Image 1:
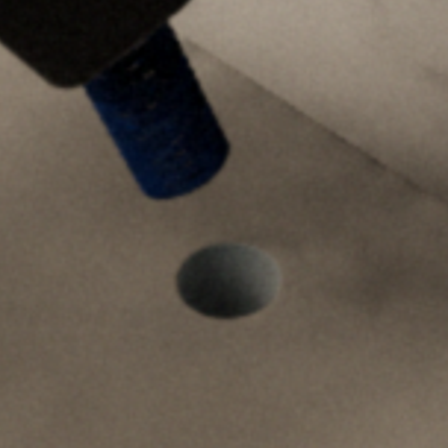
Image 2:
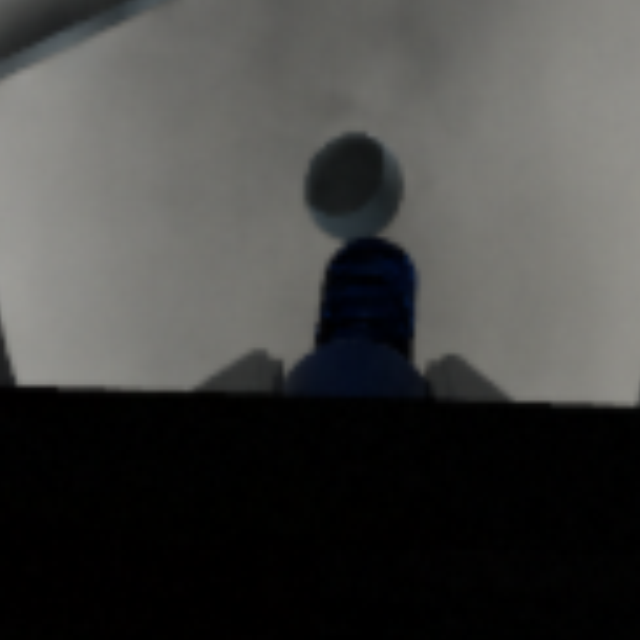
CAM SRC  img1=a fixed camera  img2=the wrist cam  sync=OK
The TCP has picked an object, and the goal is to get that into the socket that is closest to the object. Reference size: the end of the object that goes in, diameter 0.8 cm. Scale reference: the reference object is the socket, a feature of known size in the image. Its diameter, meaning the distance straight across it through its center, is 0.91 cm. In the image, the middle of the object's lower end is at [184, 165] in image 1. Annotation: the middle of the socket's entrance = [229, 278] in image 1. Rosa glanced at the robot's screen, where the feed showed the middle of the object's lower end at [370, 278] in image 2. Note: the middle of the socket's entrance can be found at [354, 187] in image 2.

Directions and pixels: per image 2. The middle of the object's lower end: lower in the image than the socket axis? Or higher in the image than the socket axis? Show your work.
Leading end at [370, 278], socket at [354, 187]
Gap along the axis ≈ 15.2 mm
Pushed straight in, it lands at [346, 238]
Its miss has a component of 51.4 px toward the bottom of the picture
Scale that way ≈ 11.77 px/mm
Offset = 51.4 / 11.77 = 4.4 mm
So: Lower
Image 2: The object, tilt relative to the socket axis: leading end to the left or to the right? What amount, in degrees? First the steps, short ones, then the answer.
Leading end at [370, 278]
10 mm back along its center line: [362, 355]
If it were straight, that would be at [389, 309]
The difference has a component of 24.8 px to the left
At about 12.22 px/mm, that's 24.8 / 12.22 = 2.0 mm
Its tail end leans asin(2.0 / 10) = 12° that way, so its leading end points to the right
So: 12 degrees right
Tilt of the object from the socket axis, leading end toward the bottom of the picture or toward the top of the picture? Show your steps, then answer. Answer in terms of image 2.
Leading end at [370, 278]
10 mm back along its center line: [362, 355]
If it were straight, that would be at [389, 309]
The difference has a component of 47.3 px toward the bottom of the picture
At about 13.95 px/mm, that's 47.3 / 13.95 = 3.4 mm
Its tail end leans asin(3.4 / 10) = 20° that way, so its leading end points toward the top of the picture
So: Up
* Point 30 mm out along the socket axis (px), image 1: [247, 21]
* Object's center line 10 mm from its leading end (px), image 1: [137, 75]
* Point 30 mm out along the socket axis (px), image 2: [408, 263]
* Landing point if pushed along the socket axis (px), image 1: [180, 286]
